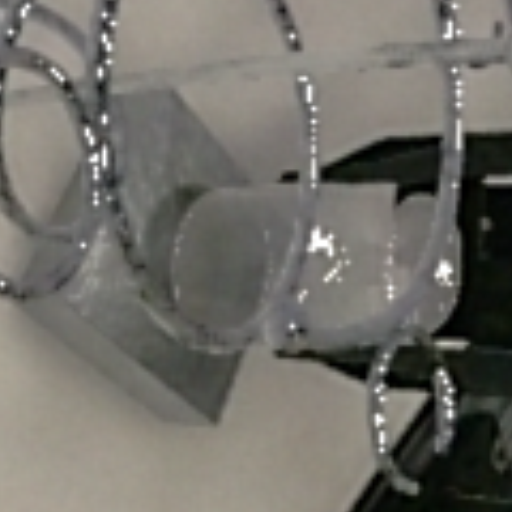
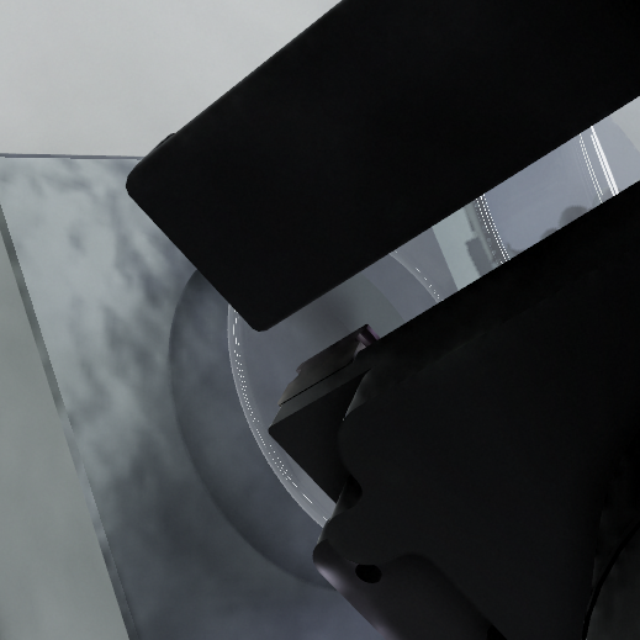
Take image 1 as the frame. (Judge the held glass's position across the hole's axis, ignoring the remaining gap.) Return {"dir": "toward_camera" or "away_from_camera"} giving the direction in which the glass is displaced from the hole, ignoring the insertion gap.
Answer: {"dir": "away_from_camera"}

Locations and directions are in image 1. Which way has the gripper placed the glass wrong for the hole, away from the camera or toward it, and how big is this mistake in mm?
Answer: Away from the camera, 4 mm.

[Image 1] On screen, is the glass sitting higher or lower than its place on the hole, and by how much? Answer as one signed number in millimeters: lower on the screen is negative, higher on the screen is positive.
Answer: -1 mm
